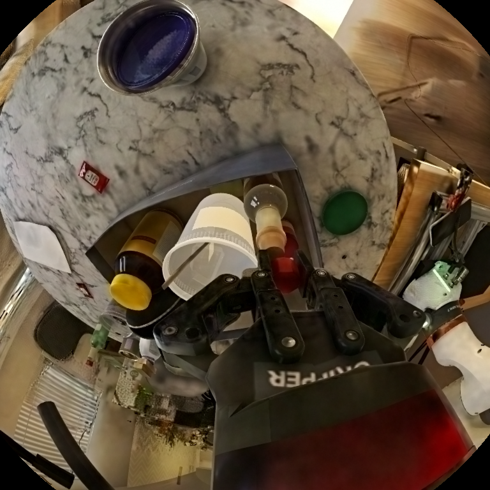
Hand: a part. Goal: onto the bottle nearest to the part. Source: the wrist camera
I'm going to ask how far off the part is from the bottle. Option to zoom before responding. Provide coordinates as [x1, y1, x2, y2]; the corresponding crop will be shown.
[230, 210, 330, 310]
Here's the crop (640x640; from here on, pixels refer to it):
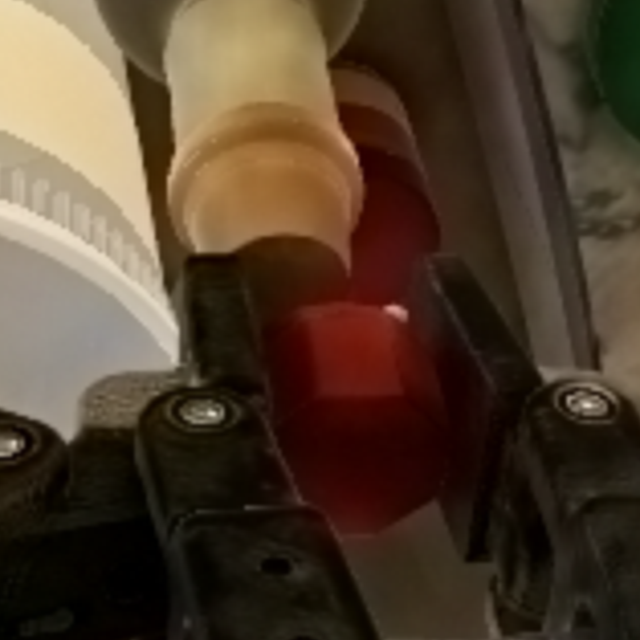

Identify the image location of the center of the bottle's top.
(280, 290)

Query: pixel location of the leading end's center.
(330, 379)

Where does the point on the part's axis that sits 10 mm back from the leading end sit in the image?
(341, 439)

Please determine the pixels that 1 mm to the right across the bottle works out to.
8.1

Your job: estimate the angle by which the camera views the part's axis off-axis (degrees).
44

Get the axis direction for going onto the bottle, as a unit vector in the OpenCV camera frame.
[0.01, -0.61, 0.79]

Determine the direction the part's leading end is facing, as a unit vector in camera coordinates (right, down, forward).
[0.00, -0.60, 0.80]

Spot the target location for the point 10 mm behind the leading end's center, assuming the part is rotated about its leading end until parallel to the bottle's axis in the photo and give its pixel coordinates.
(340, 441)

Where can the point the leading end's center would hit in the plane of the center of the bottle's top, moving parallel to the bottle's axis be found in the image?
(318, 309)

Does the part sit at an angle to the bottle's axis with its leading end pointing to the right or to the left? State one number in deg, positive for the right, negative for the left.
-1

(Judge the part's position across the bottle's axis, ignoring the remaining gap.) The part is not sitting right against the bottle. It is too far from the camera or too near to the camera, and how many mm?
Too far from the camera, by 4.1 mm.

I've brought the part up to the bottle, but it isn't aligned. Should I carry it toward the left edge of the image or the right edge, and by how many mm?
The left edge, 4.3 mm

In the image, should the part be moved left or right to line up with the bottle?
Left

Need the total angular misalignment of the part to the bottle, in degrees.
1
